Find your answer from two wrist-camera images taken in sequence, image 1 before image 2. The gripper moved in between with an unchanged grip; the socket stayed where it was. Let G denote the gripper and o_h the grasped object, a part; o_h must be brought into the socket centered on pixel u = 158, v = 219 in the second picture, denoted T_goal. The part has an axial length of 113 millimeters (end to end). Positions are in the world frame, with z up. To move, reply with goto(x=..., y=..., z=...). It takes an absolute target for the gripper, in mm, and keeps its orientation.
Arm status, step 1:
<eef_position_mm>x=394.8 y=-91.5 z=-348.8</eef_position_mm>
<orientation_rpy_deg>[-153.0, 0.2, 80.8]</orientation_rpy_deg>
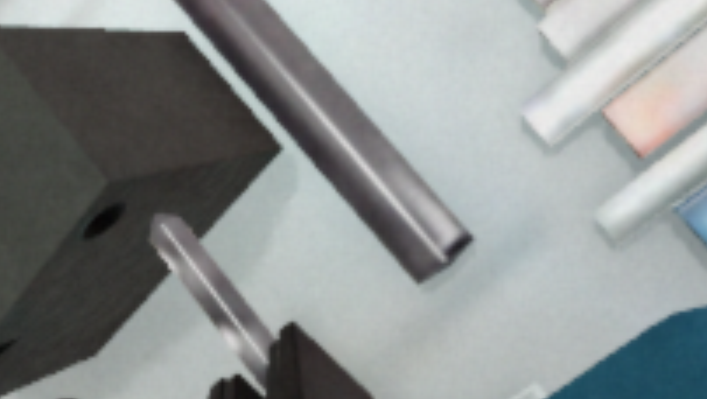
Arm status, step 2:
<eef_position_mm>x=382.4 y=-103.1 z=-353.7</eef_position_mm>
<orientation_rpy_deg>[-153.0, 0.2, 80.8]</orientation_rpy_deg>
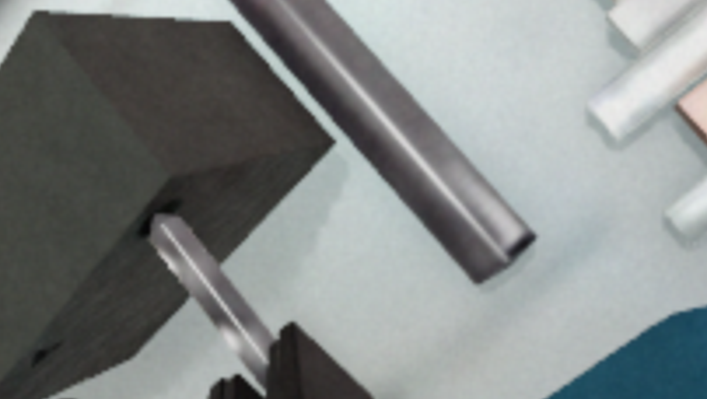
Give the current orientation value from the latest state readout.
[-153.0, 0.2, 80.8]
